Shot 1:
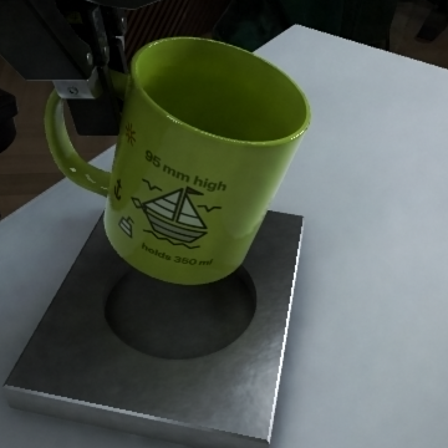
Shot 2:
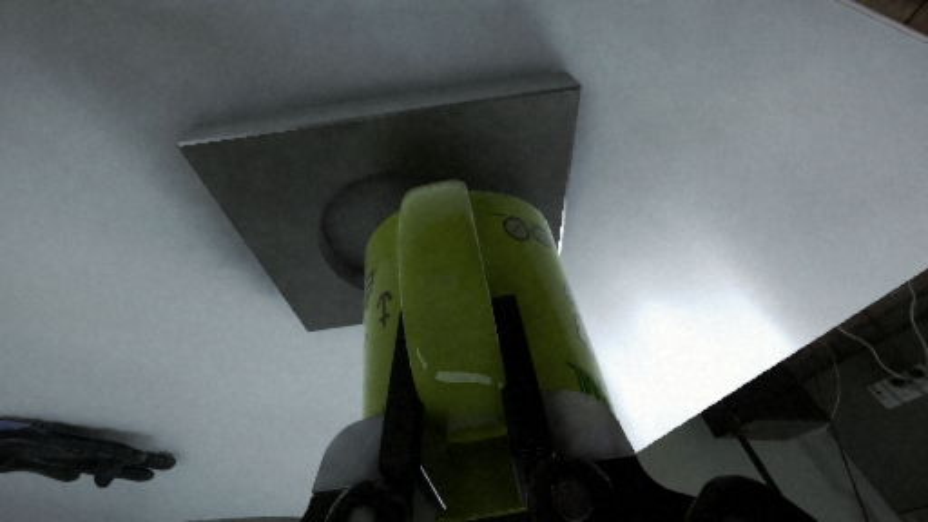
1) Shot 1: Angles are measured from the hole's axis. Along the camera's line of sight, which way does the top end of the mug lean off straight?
Toward the camera

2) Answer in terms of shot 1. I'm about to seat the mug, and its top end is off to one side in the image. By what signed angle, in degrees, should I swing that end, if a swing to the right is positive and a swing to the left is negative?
-13°

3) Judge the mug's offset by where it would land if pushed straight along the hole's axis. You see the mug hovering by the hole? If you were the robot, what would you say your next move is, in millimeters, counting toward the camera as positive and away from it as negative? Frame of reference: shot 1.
+29.5 mm
